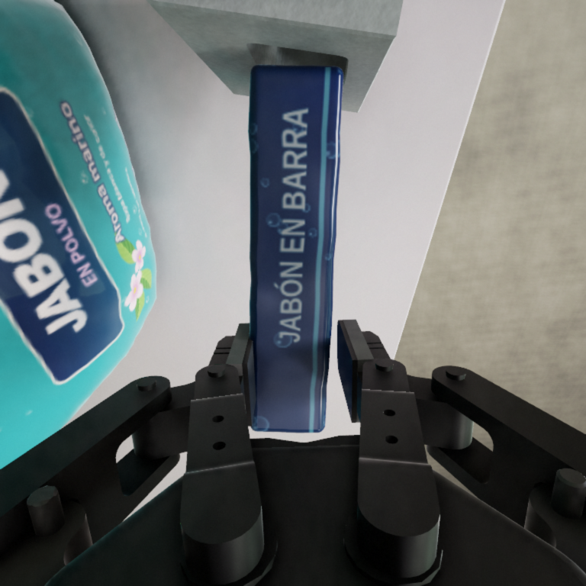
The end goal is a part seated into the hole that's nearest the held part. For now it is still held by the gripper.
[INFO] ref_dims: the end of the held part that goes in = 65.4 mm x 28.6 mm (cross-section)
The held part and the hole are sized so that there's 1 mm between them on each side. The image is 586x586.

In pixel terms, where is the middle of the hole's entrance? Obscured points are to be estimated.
(302, 79)

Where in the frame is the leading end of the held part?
(296, 86)

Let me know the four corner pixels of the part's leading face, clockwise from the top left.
(250, 59), (344, 63), (325, 103), (264, 101)

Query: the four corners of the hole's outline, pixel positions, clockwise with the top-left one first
(244, 41), (350, 57), (340, 103), (271, 93)

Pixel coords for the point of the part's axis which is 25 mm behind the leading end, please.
(294, 158)

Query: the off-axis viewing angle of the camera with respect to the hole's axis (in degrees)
78 degrees

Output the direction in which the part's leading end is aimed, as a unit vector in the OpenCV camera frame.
[0.03, -0.97, -0.26]

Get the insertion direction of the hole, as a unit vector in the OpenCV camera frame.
[0.15, -0.96, -0.25]

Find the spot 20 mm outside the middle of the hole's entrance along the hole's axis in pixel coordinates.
(294, 137)

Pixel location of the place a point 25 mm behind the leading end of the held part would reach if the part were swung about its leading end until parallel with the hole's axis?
(286, 157)

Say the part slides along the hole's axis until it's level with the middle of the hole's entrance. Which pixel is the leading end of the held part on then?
(297, 77)

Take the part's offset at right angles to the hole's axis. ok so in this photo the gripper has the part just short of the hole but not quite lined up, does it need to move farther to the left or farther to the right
farther to the right

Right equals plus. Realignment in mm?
2 mm

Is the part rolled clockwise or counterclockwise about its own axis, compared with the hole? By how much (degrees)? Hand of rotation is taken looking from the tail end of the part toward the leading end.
Clockwise, 4 degrees

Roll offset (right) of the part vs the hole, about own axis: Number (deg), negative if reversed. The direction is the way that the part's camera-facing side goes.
4

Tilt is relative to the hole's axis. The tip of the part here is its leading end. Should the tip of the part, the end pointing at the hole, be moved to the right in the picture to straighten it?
Yes

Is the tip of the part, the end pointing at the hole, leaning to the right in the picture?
No

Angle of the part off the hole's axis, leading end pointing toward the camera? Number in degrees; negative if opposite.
0
